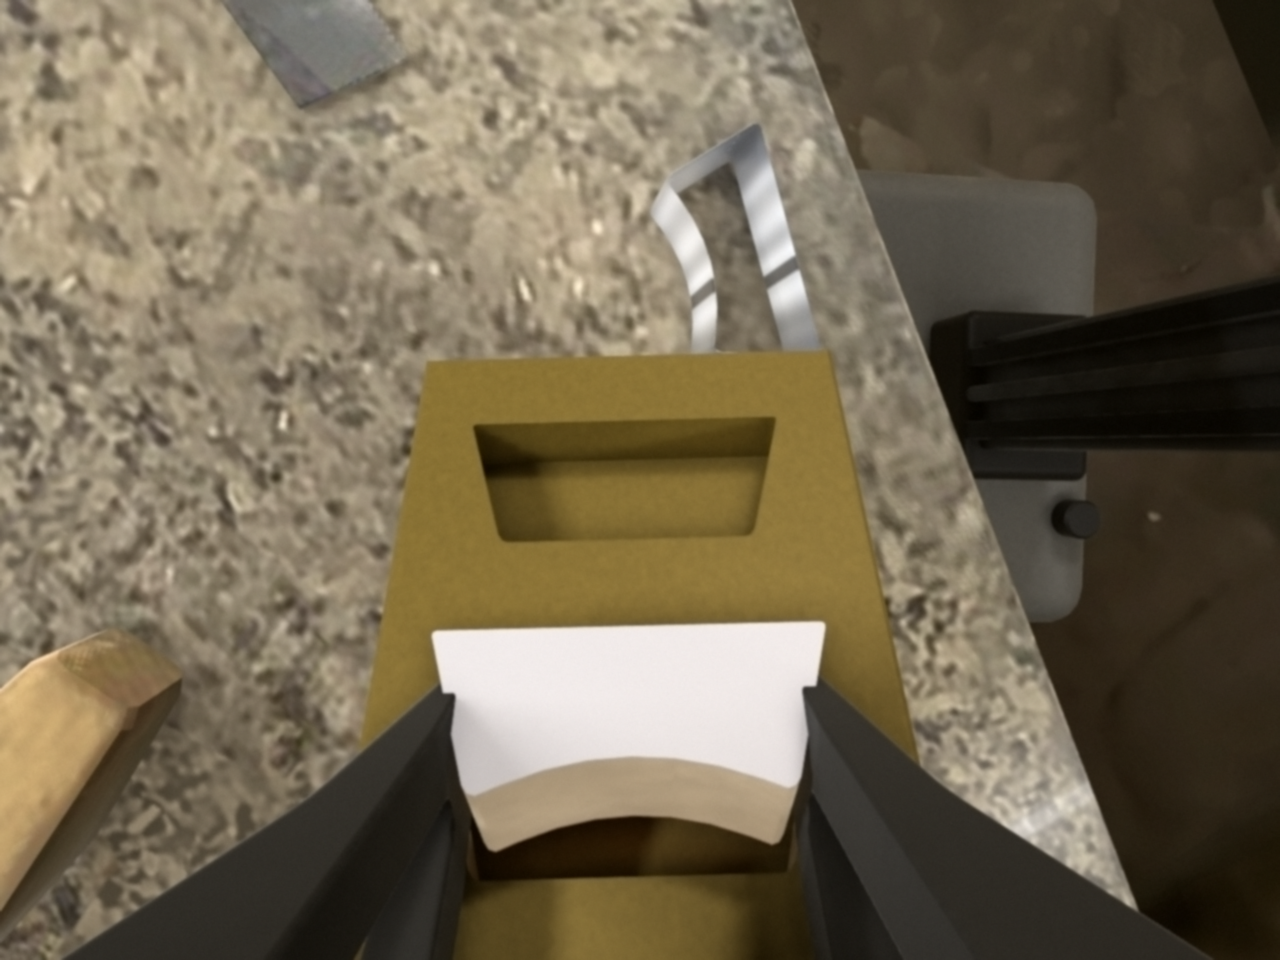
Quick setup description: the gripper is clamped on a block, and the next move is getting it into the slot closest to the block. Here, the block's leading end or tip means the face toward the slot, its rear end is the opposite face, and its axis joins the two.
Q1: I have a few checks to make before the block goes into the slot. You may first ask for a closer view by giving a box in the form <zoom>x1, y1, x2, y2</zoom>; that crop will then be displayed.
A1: <zoom>360, 250, 1070, 960</zoom>
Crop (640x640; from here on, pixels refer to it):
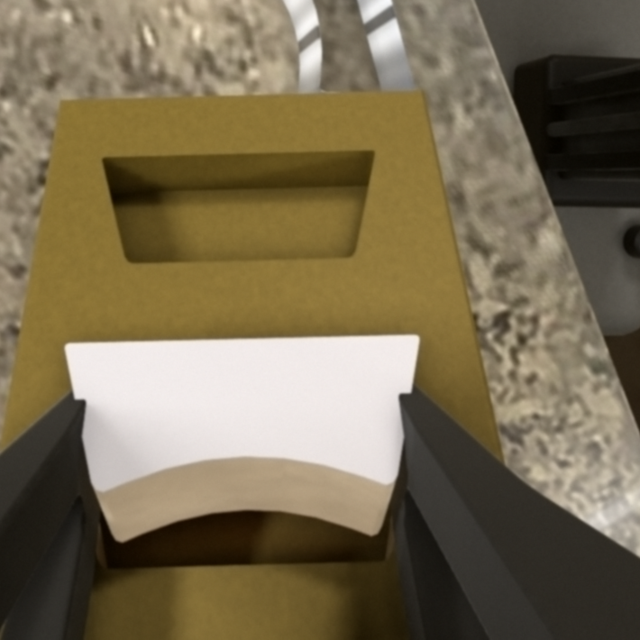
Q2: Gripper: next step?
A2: It's lined up and straight, so push it straight in.
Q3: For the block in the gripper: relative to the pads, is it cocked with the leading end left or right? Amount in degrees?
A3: 0°
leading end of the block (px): (245, 466)
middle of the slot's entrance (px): (243, 474)
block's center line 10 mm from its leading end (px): (244, 436)
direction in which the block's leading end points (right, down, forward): [0.01, 0.65, 0.76]
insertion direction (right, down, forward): [0.01, 0.62, 0.78]
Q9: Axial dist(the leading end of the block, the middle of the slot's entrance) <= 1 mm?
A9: yes
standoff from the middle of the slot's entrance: 0.9 mm
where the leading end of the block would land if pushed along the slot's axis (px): (245, 468)
